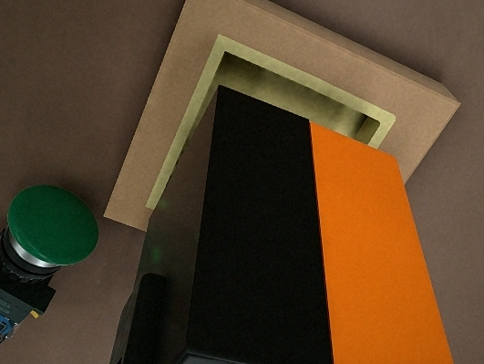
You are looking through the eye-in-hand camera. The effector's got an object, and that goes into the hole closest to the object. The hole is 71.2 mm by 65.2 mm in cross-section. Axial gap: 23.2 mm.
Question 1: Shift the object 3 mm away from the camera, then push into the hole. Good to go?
No. Swing the object's back end 15.6° toward the camera, pivoting on its leading end. Then make that move, and slide it straight in.
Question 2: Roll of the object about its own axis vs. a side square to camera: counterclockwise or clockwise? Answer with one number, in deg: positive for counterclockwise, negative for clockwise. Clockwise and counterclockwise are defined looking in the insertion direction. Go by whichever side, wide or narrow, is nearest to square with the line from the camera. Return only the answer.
-25.8
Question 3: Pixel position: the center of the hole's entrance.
[265, 163]
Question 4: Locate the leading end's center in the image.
[264, 186]
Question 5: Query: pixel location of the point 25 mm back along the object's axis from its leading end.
[264, 245]
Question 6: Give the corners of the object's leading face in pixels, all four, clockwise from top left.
[219, 82], [397, 152], [296, 259], [149, 216]
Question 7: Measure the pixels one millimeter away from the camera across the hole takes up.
2.2
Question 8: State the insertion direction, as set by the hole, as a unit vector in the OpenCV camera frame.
[0.00, -0.46, 0.89]
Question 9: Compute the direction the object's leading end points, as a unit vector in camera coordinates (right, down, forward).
[0.00, -0.68, 0.73]
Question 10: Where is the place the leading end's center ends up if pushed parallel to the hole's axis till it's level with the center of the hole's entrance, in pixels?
[264, 155]
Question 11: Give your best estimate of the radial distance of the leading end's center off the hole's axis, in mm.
3 mm
